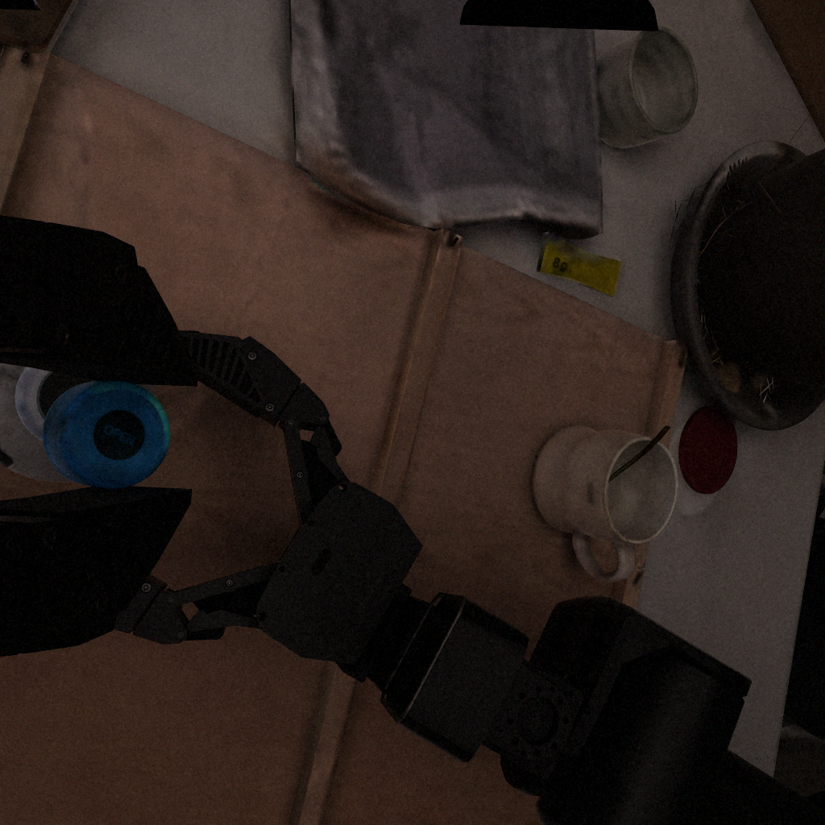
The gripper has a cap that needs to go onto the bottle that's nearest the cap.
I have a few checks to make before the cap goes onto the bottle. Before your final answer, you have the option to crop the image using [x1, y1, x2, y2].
[0, 320, 220, 540]
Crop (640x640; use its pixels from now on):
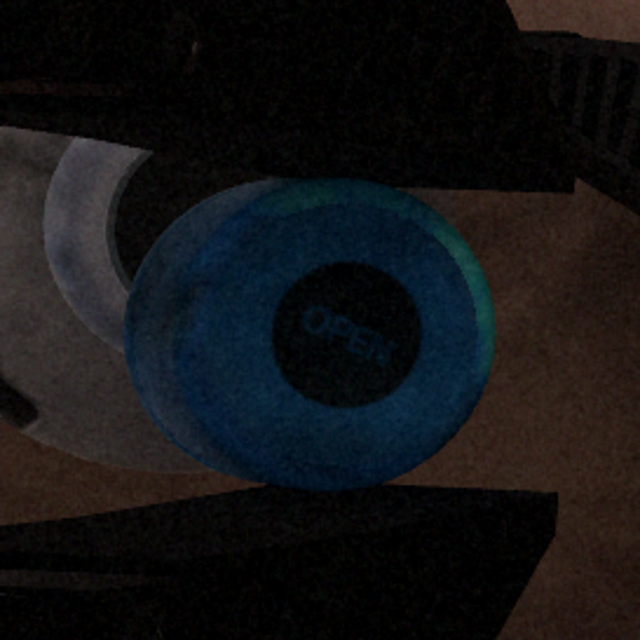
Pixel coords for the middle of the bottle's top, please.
(230, 230)
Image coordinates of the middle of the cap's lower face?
(288, 330)
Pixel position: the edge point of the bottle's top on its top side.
(228, 110)
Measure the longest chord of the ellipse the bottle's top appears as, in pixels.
262
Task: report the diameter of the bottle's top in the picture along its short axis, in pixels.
236
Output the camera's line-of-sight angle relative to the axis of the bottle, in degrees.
6
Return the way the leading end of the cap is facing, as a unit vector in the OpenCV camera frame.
[-0.67, 0.00, 0.74]
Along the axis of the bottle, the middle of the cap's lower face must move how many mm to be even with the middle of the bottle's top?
Hard to tell when looking along the axis: roughly 0 to 25 mm. A look from the side would settle it.
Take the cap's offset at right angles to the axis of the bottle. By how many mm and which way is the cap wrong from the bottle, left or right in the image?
4 mm right
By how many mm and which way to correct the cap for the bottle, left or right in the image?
4 mm left
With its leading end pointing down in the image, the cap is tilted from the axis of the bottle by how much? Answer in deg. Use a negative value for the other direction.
+2
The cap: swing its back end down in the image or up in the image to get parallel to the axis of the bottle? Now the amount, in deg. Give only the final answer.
2 deg down
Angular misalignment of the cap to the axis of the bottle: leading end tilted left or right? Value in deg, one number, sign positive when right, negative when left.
-11
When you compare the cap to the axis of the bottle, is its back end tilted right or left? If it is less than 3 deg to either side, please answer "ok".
Right
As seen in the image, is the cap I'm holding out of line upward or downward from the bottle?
downward
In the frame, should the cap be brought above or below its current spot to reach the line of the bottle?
Above
